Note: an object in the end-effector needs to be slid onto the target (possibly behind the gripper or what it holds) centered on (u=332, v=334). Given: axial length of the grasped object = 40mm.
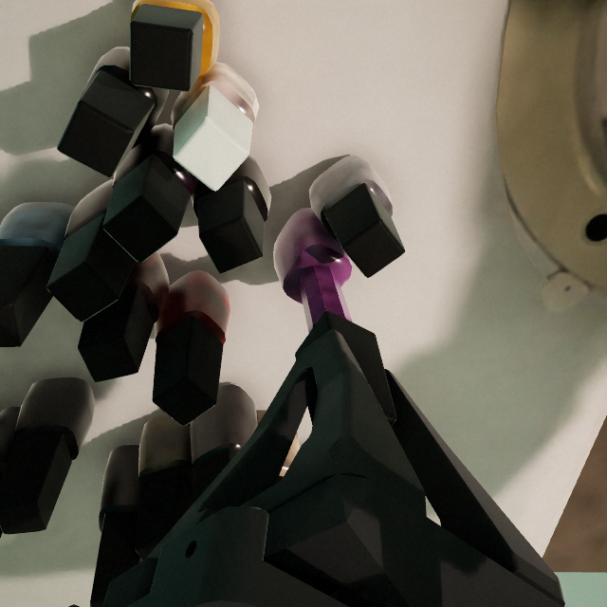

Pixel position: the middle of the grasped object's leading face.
(335, 345)

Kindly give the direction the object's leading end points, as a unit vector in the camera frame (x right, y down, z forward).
[-0.10, -0.50, 0.86]

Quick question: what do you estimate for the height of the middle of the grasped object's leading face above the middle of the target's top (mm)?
9

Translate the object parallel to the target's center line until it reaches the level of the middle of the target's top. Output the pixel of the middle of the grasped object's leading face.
(331, 330)

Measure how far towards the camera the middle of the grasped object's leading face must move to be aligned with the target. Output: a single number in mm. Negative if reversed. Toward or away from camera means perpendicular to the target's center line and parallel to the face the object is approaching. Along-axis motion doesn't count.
-2

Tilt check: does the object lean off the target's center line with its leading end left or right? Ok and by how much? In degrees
0°

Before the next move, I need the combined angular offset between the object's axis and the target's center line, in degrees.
0
